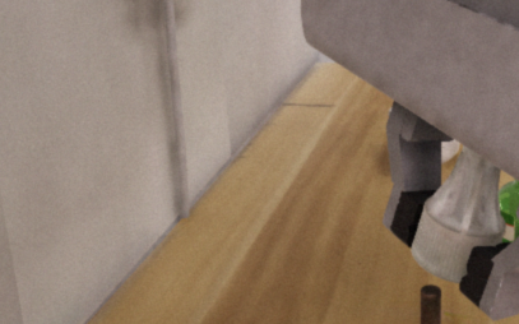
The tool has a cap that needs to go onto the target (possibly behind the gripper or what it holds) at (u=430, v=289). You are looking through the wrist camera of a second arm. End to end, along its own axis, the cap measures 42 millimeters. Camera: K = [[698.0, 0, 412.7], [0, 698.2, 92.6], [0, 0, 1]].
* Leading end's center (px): [452, 259]
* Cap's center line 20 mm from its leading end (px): [467, 206]
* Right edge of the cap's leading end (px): [494, 268]
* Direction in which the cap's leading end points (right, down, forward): [-0.23, 0.93, 0.30]
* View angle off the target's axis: 60°
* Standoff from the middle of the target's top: 9 mm
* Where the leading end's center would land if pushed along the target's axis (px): [452, 283]
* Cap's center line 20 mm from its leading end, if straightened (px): [453, 203]
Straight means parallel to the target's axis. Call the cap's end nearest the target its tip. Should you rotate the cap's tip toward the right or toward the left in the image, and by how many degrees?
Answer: Toward the right, 13°
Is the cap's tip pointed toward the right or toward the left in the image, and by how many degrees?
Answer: Toward the left, 13°
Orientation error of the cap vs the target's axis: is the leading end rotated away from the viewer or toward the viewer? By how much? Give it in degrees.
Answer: 3° away
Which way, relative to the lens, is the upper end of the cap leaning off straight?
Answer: Toward the lens
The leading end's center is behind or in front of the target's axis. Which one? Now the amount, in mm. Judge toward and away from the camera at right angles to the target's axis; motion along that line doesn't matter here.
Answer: 5 mm behind
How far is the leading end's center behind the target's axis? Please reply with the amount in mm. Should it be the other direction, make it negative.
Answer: 5
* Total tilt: 14°
